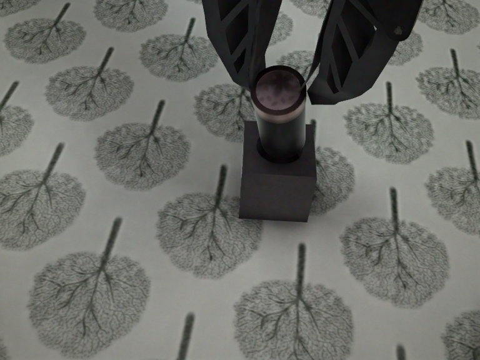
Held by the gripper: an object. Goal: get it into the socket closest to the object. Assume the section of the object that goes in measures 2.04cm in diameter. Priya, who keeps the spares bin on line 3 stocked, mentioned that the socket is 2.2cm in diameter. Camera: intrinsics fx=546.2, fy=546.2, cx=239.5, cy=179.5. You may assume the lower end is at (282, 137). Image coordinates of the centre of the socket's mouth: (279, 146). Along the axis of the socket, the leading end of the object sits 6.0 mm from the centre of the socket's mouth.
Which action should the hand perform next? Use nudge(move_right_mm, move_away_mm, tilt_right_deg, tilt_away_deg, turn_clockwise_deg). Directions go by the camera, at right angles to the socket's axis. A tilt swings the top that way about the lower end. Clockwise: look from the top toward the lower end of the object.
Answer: nudge(-0.8, 0.1, 5, 23, 0)
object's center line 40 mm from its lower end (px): (278, 96)
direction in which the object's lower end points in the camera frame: [0.11, 0.32, 0.94]
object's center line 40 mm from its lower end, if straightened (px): (293, 66)
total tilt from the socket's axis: 23.9 degrees
